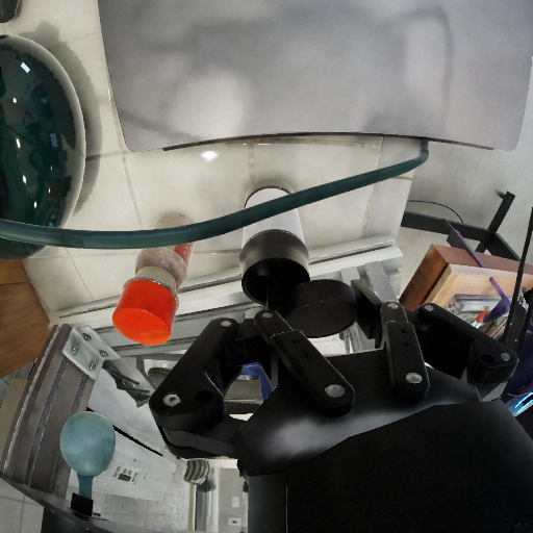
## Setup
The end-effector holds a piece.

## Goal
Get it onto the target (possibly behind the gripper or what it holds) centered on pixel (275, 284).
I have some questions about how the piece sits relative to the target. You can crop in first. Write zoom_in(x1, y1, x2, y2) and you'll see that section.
zoom_in(180, 170, 450, 440)
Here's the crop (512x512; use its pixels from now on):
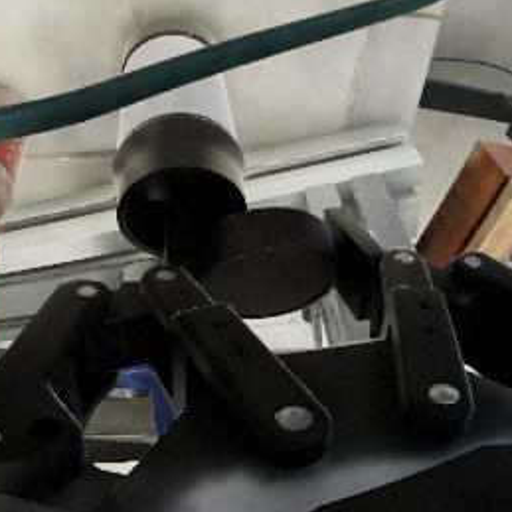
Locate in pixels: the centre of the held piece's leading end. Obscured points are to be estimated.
(261, 250)
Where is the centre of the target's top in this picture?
(182, 217)
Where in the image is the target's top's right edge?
(247, 207)
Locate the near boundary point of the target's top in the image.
(170, 167)
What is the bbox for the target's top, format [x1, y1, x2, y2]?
[116, 166, 247, 259]
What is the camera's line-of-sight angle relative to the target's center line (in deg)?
45°
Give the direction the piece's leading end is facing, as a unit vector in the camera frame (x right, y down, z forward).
[-0.02, -0.76, 0.65]
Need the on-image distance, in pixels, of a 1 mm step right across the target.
3.3
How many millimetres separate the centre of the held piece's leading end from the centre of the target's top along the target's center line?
6.3 mm
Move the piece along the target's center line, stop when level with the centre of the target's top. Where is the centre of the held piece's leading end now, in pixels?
(258, 235)
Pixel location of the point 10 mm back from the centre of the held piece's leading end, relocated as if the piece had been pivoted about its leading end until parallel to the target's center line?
(266, 274)
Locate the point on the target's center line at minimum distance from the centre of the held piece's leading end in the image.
(183, 232)
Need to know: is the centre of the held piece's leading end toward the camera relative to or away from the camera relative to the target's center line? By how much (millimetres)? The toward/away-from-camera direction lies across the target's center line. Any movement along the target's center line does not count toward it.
away, 13.5 mm
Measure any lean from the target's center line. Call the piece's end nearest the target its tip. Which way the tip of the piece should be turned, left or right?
It should be turned to the left.
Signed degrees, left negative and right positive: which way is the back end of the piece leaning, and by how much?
-2°
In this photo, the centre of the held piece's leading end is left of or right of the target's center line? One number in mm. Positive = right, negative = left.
22.8
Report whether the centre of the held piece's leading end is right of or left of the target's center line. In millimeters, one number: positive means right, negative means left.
22.8
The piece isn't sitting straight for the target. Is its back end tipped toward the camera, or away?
Away
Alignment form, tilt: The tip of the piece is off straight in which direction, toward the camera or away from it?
The tip is off straight by 8° toward the camera.
